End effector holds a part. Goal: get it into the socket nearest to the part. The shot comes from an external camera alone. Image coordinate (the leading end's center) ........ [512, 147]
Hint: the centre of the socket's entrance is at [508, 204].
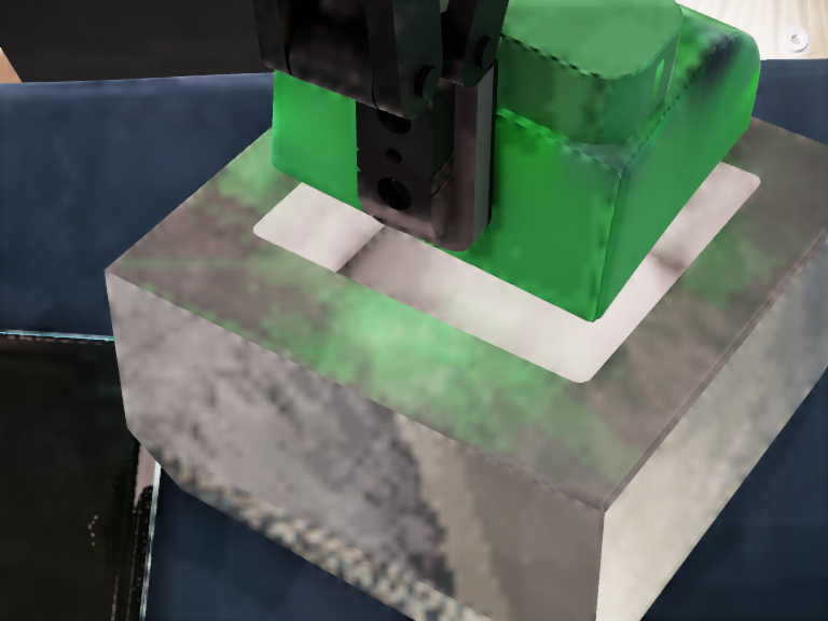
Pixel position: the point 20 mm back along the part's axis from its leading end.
[525, 63]
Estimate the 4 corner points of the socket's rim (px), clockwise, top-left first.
[245, 230], [445, 52], [764, 178], [584, 386]
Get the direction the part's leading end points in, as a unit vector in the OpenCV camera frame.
[-0.08, 0.68, 0.73]
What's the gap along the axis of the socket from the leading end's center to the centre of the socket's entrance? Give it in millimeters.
7.2 mm
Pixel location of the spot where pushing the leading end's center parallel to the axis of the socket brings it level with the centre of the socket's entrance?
[511, 177]
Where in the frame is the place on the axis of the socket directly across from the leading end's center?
[509, 173]
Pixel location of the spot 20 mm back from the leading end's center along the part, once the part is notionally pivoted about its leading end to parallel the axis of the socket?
[515, 58]
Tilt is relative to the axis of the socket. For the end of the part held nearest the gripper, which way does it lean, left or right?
right
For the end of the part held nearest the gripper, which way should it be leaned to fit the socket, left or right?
left
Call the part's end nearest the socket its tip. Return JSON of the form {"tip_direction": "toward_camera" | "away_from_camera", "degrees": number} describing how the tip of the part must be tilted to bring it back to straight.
{"tip_direction": "toward_camera", "degrees": 4}
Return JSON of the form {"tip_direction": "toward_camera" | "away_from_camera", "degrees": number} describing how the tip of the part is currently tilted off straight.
{"tip_direction": "away_from_camera", "degrees": 4}
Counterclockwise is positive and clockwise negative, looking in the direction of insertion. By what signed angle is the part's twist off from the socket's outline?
+3°
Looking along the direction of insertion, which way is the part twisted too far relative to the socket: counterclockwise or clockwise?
counterclockwise
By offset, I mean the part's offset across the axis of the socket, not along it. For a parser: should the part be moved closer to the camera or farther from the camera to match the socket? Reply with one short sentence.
It should be moved closer to the camera.
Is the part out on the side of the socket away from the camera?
Yes
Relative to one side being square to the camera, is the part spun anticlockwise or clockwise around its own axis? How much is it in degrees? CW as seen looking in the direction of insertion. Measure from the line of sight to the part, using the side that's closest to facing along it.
23° clockwise
